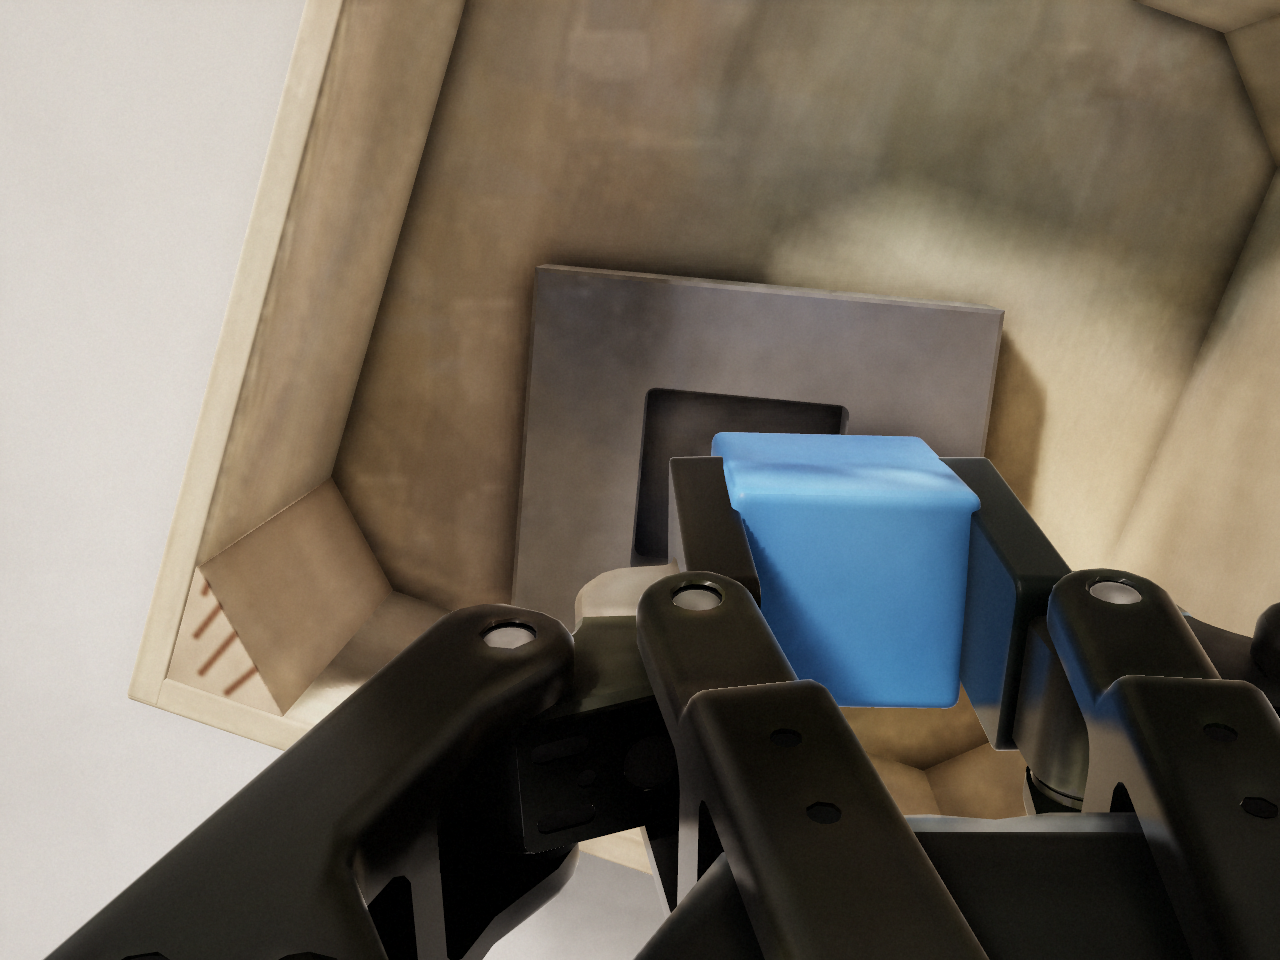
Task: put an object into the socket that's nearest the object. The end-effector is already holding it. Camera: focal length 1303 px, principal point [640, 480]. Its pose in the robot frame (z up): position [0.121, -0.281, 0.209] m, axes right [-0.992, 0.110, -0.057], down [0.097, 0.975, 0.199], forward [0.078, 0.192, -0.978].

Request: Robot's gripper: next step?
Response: Tilt the object's tail end 5° left and 5° up in the image, pivoting on its leading end. Roll it 3° clockwise, as seen from its tail end. Shift the object 10.1 mm left and 2.7 mm up in the image. Then guide it straight in.
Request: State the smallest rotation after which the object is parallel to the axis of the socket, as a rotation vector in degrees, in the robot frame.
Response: [5, 5, 0]
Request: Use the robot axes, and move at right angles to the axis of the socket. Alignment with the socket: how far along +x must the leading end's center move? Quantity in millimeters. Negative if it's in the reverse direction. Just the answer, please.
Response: 9.7
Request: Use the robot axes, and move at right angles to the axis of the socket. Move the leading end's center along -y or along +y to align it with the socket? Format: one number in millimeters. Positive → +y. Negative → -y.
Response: -3.8
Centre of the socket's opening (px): [737, 490]
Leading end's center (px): [810, 527]
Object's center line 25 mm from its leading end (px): [844, 592]
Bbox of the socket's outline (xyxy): [629, 386, 850, 592]
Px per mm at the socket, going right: 6.7
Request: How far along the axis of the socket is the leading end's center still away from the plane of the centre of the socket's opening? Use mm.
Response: Unclear when looking along the axis: about 0 to 18 mm. A look from the side would settle it.
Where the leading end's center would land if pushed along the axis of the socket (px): [805, 509]
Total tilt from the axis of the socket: 7°
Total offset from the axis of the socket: 10.4 mm
